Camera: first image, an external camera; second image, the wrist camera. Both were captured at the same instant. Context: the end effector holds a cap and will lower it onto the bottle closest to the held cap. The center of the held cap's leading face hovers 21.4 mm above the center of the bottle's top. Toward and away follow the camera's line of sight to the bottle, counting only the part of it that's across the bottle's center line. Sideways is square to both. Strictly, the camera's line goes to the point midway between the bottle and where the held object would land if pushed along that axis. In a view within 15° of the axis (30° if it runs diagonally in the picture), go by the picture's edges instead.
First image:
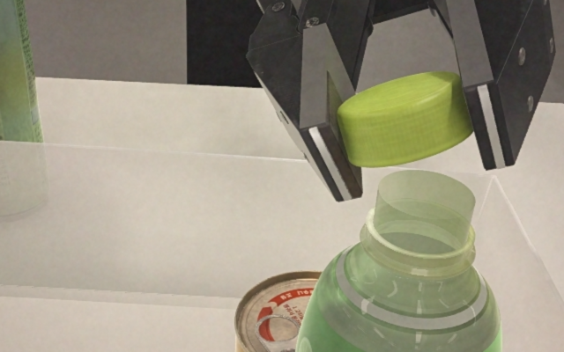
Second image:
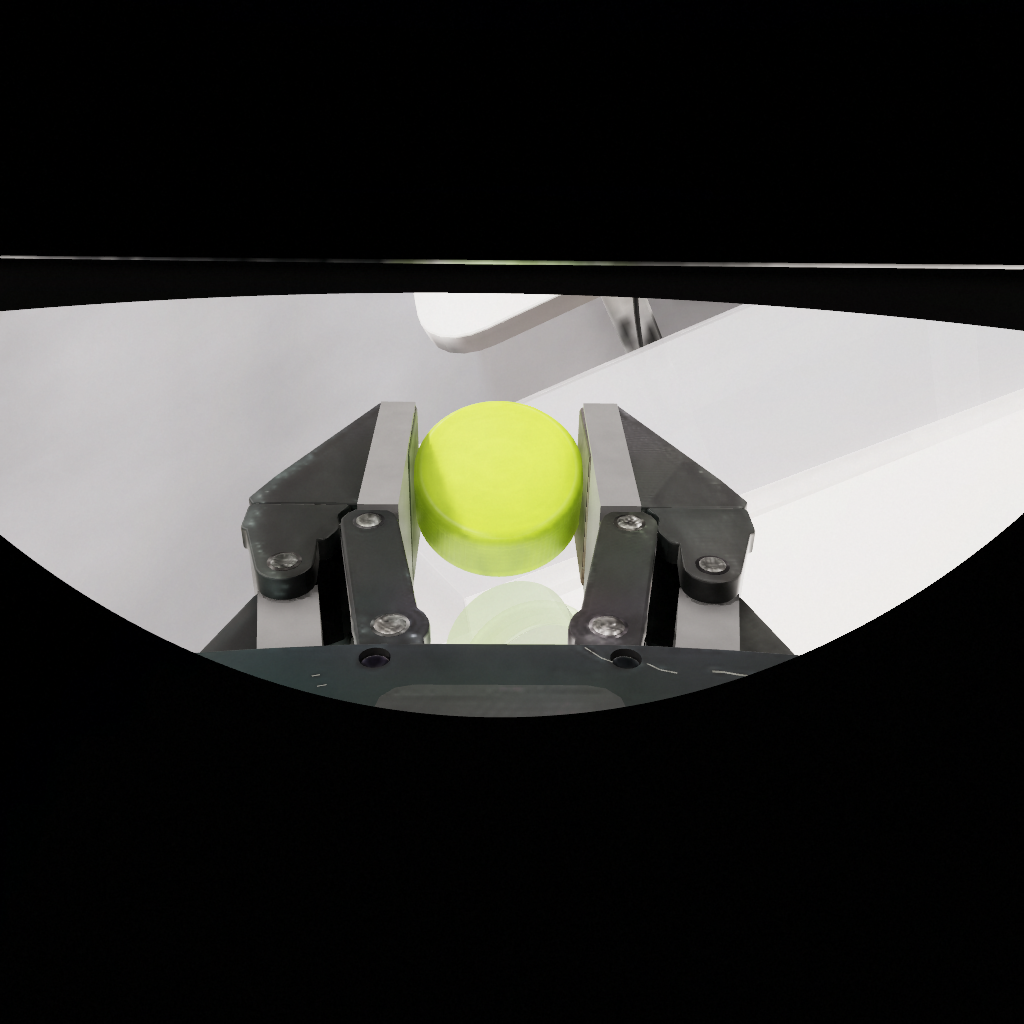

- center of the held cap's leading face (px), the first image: (410, 141)
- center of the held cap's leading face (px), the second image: (498, 503)
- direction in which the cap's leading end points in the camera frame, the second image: [-0.02, 0.52, 0.86]
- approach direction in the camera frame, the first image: [-0.06, 0.87, 0.49]

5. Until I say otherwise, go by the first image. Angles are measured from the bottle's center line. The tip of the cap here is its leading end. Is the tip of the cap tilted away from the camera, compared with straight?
No
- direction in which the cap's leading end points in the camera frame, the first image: [0.31, 0.91, 0.29]
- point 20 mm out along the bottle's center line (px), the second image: (463, 583)

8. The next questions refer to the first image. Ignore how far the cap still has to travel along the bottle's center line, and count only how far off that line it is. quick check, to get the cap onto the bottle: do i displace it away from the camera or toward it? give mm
away from the camera, 15.2 mm

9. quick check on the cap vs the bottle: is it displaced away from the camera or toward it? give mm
toward the camera, 15.2 mm
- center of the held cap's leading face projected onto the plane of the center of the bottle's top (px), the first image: (397, 218)
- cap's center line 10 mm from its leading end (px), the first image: (399, 100)

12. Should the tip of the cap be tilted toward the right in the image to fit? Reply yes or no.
no
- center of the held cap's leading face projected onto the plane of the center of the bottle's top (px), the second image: (540, 566)
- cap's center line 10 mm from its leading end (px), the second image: (498, 472)
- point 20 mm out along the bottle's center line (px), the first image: (439, 124)
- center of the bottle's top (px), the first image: (426, 192)
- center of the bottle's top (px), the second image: (507, 638)
